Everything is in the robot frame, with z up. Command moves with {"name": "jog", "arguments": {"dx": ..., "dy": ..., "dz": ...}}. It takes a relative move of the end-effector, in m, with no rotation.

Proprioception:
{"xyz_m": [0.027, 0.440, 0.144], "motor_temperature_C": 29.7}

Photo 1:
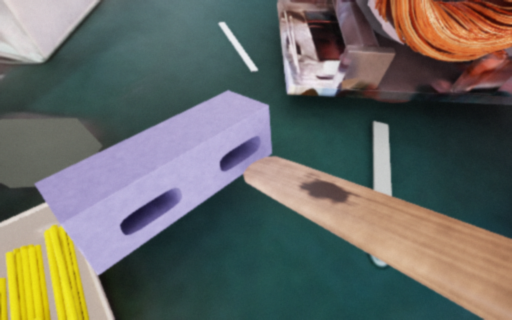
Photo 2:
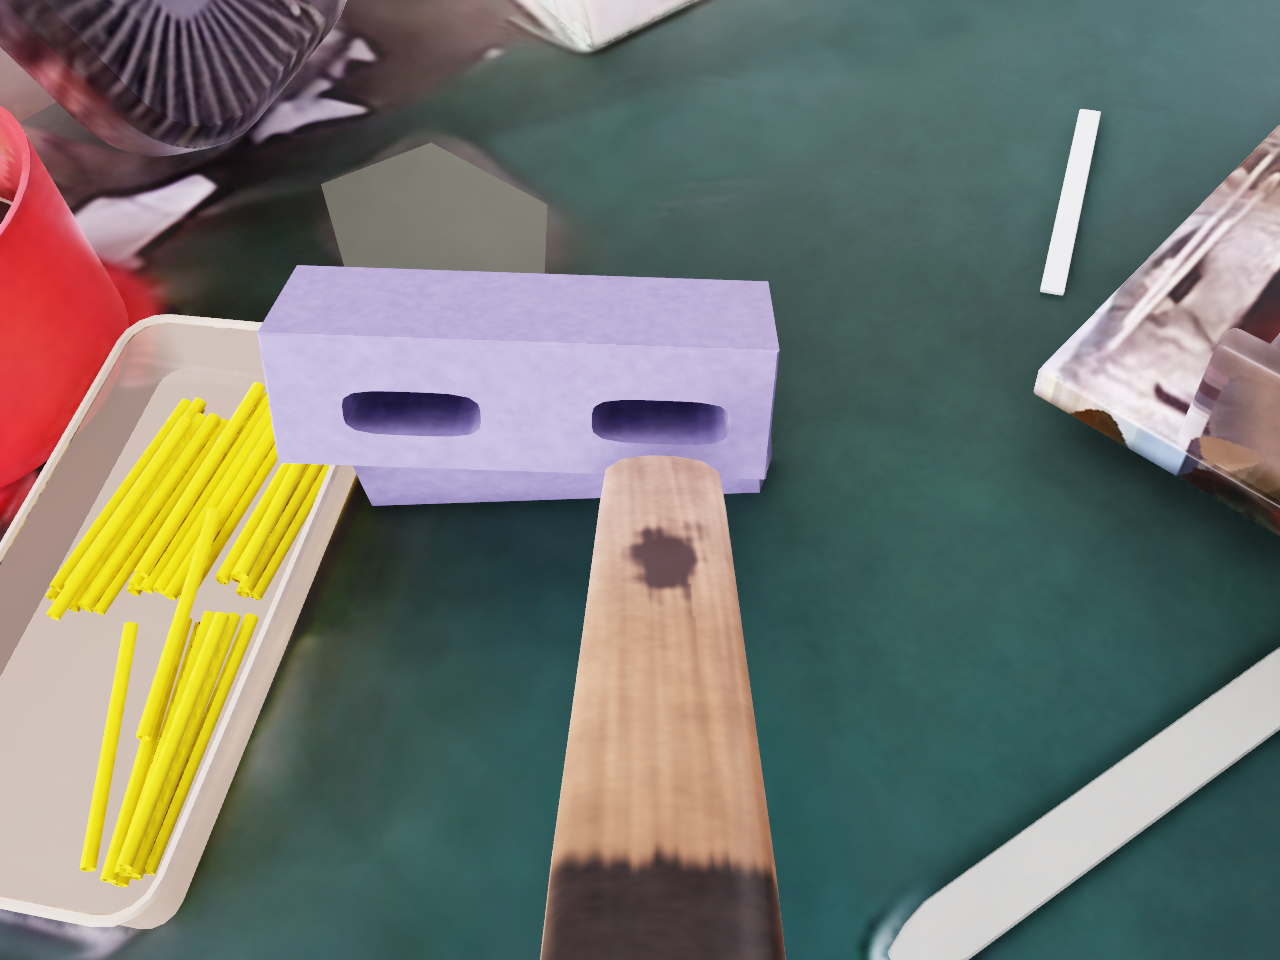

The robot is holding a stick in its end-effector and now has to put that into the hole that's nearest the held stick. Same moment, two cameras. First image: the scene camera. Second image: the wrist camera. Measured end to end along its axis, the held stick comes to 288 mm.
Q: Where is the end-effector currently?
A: [0.027, 0.440, 0.144]
